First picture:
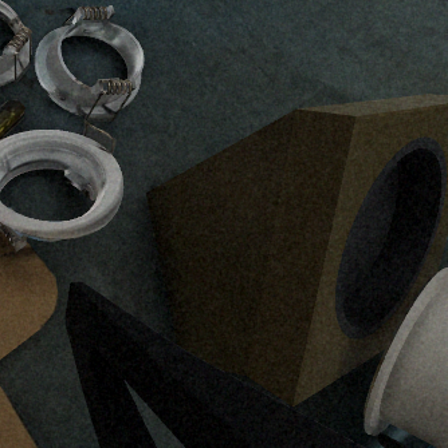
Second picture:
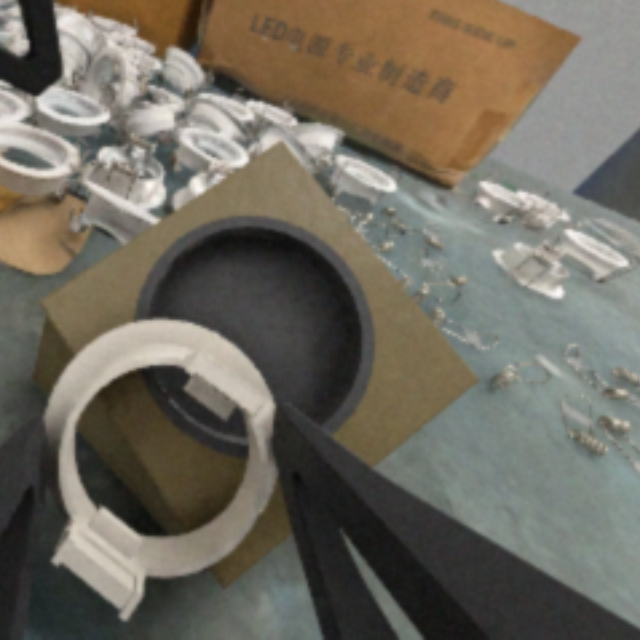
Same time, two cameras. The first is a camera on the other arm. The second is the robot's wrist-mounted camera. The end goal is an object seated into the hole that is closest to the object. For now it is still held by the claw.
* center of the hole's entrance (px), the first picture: [394, 241]
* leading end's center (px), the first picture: [405, 349]
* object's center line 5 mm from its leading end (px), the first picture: [427, 360]
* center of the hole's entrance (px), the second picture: [254, 330]
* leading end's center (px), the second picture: [161, 438]
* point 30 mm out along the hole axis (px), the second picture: [288, 326]
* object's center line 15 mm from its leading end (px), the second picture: [163, 458]
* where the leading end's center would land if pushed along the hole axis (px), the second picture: [160, 433]
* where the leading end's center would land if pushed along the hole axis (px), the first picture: [378, 337]
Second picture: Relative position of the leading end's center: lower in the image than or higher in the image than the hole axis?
lower
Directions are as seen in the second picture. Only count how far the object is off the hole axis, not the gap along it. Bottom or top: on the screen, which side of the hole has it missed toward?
bottom
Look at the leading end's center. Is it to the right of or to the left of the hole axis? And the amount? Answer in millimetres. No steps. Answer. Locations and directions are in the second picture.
left, 27 mm
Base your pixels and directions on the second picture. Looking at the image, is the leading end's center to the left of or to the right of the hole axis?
left
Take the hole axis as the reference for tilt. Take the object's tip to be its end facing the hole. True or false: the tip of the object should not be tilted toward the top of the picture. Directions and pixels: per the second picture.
True
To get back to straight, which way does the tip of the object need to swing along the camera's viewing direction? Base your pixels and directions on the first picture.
Away from the camera
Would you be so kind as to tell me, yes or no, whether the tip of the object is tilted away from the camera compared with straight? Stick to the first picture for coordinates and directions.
No
